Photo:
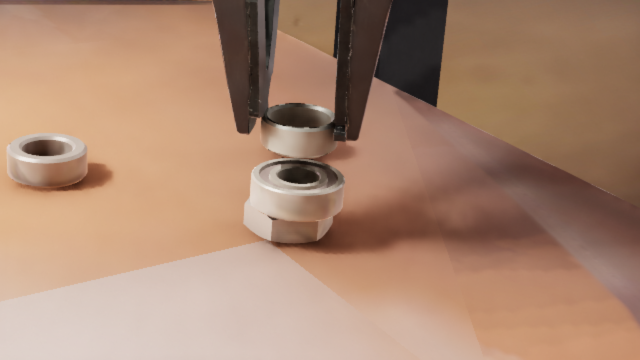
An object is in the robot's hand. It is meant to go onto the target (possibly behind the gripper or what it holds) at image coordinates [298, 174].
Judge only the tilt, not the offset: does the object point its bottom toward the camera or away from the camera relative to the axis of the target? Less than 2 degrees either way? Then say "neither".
neither

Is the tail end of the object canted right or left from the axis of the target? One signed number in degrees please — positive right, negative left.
0

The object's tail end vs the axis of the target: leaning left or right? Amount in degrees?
0 degrees
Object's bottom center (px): (298, 144)
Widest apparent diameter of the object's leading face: 77 px
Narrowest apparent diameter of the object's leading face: 29 px
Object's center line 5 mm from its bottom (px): (300, 123)
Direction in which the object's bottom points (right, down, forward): [-0.07, 0.91, 0.40]
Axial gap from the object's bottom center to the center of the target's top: 6.8 mm
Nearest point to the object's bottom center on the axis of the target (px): (300, 146)
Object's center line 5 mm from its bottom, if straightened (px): (300, 123)
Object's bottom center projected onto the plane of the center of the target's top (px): (297, 171)
